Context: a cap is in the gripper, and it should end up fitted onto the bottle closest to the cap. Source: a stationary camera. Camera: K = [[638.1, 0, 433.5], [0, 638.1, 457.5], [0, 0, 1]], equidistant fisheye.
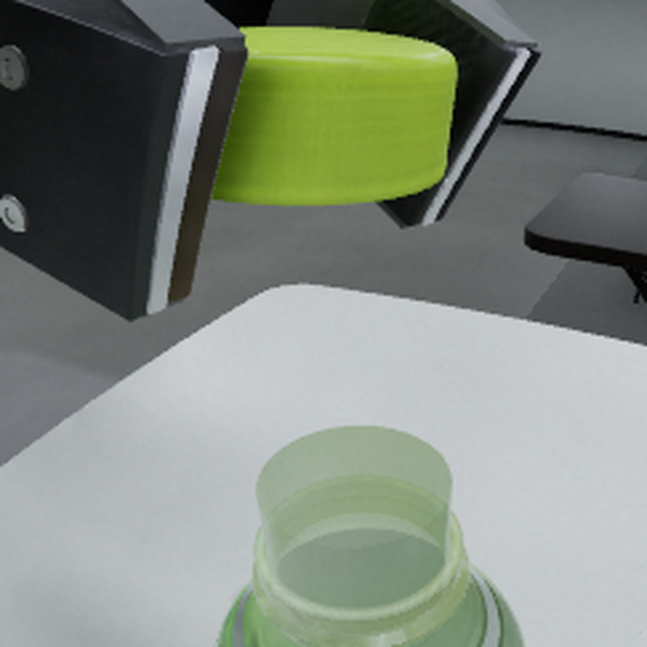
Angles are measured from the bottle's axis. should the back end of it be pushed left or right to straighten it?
left
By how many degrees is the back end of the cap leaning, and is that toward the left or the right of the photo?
5°, toward the right.
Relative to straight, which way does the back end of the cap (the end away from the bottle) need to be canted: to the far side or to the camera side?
Far side
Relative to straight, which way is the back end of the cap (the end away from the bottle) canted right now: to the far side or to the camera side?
Camera side
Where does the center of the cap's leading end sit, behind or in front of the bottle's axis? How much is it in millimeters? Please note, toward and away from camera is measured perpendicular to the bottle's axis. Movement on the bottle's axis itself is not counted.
Behind, 0.7 mm
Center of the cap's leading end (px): (297, 155)
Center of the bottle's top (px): (353, 479)
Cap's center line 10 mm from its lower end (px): (302, 60)
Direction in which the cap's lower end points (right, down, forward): [-0.13, 0.73, 0.67]
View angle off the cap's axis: 74°
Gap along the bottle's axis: 40.8 mm
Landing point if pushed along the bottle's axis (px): (322, 478)
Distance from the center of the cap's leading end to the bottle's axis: 4.1 mm
